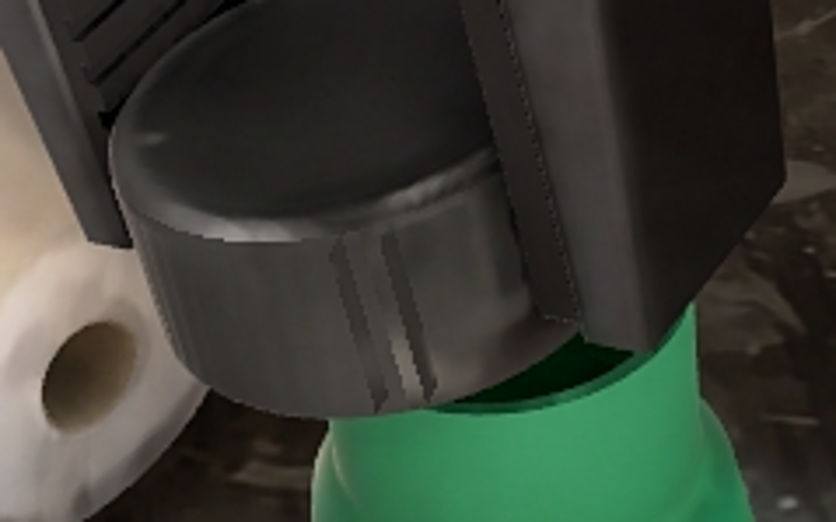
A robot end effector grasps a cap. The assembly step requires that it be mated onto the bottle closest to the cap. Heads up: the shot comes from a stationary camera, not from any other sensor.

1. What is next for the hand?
Swing the cap's top 5 degrees right and 3 degrees to the near side, pivoting on its lower end. Shift the cap 7.5 mm right and 0.9 mm to the near side. Then push it straight on.
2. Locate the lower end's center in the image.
(388, 266)
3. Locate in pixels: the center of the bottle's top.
(493, 287)
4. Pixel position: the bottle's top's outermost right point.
(692, 261)
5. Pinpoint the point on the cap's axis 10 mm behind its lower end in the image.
(358, 163)
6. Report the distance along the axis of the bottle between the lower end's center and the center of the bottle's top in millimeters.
2.8 mm
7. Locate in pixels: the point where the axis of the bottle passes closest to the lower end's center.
(490, 259)
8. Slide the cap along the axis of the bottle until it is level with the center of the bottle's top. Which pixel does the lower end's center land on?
(392, 292)
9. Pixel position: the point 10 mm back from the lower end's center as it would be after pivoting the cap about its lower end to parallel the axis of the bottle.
(371, 165)
